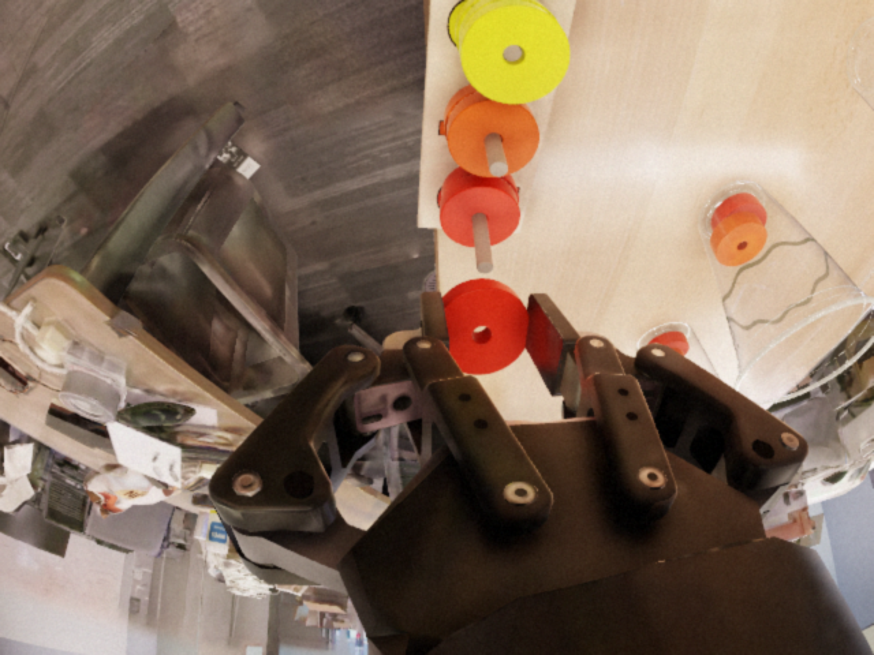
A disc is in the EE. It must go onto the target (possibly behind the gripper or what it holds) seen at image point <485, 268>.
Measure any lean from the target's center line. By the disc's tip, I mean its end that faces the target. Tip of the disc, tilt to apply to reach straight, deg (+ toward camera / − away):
26°
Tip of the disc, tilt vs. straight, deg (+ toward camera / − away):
-26°
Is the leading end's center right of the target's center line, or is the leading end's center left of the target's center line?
left
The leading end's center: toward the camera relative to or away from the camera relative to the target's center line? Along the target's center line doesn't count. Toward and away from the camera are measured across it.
away
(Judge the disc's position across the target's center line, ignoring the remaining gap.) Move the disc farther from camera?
No
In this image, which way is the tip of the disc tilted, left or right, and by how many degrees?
Left, 8 degrees
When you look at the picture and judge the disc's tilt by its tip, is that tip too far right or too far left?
The tip is too far left.
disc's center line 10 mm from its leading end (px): [483, 333]
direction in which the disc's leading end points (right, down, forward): [-0.09, -0.45, 0.89]
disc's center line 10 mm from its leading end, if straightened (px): [480, 343]
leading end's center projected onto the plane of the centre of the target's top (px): [475, 283]
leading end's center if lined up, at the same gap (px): [489, 307]
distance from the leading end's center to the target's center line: 9.6 mm
